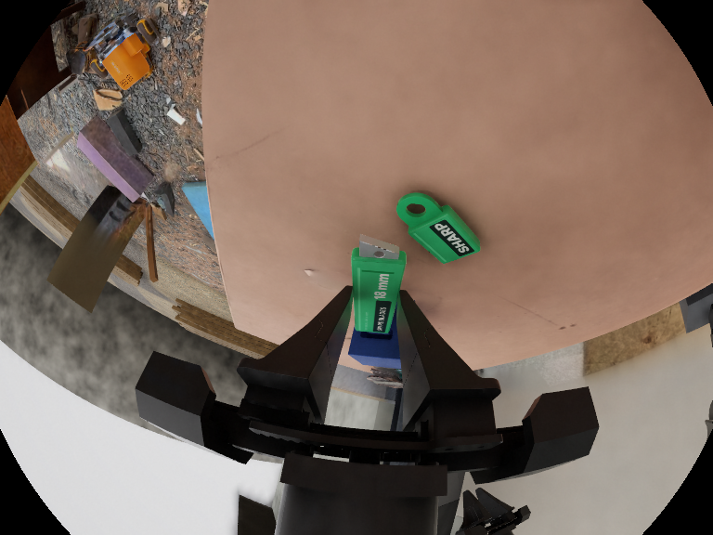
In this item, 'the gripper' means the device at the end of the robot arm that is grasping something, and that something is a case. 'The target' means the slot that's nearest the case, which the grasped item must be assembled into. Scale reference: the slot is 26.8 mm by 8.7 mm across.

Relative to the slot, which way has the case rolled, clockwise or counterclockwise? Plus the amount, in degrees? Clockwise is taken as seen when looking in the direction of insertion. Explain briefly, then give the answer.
Across its leading end, its midline runs from (355, 326) to (389, 329)
Matched to the slot, that would run from (355, 324) to (388, 331)
So it's rolled about 7° counterclockwise
Answer: counterclockwise, 7°
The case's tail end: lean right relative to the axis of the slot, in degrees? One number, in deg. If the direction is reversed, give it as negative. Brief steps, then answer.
Leading end at (372, 328)
50 mm back along its center line: (375, 297)
If it were straight, that would be at (346, 297)
The difference has a component of 27.6 px right
At about 1.59 px/mm, that's 27.6 / 1.59 = 17.4 mm
Its tail end leans asin(17.4 / 50) = 20° that way, so its leading end points left
Answer: 20
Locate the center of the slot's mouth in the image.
(376, 333)
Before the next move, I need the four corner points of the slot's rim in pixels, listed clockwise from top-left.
(361, 327), (393, 329), (391, 339), (359, 337)
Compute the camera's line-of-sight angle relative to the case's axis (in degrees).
22°
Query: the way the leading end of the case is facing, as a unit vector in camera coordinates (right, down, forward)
[0.02, 0.56, 0.82]
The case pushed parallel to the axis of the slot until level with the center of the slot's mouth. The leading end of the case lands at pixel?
(376, 333)
